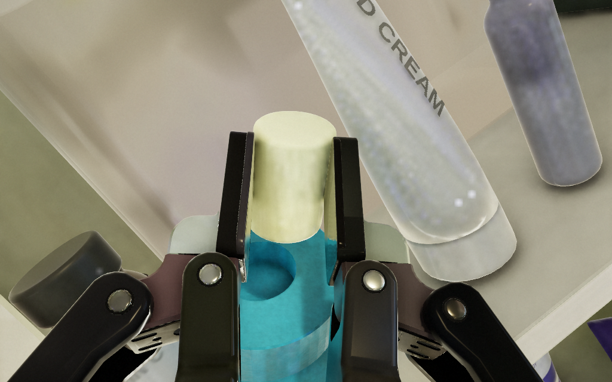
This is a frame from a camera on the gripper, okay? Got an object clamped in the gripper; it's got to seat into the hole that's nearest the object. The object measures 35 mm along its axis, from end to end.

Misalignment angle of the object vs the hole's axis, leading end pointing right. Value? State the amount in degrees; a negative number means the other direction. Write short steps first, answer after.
Leading end at (284, 221)
30 mm back along its center line: (291, 140)
If it were straight, that would be at (284, 150)
The difference has a component of 8.1 px right
At about 3.39 px/mm, that's 8.1 / 3.39 = 2.4 mm
Its rear end leans asin(2.4 / 30) = 5° that way, so its leading end points left
Answer: -5

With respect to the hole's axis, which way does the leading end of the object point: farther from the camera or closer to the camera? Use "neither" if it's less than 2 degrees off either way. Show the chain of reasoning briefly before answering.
Leading end at (284, 221)
30 mm back along its center line: (291, 140)
If it were straight, that would be at (284, 150)
The difference has a component of 10.9 px farther from the camera
At about 2.05 px/mm, that's 10.9 / 2.05 = 5.3 mm
Its rear end leans asin(5.3 / 30) = 10° that way, so its leading end points closer to the camera
Answer: Closer

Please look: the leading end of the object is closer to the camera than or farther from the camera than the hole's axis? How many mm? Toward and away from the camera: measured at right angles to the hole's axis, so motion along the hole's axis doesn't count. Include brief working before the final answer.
Leading end at (284, 221), hole at (259, 269)
Gap along the axis ≈ 26.8 mm
Pushed straight in, it lands at (284, 271)
Its miss has a component of 2.9 px closer to the camera
Scale that way ≈ 2.15 px/mm
Offset = 2.9 / 2.15 = 1.3 mm
Answer: 1.3 mm closer

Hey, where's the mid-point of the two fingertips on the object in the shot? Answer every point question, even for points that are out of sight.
(292, 153)

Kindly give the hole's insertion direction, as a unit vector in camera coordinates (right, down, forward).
[-0.03, 0.74, 0.68]

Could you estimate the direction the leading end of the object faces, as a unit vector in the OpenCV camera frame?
[-0.10, 0.84, 0.53]
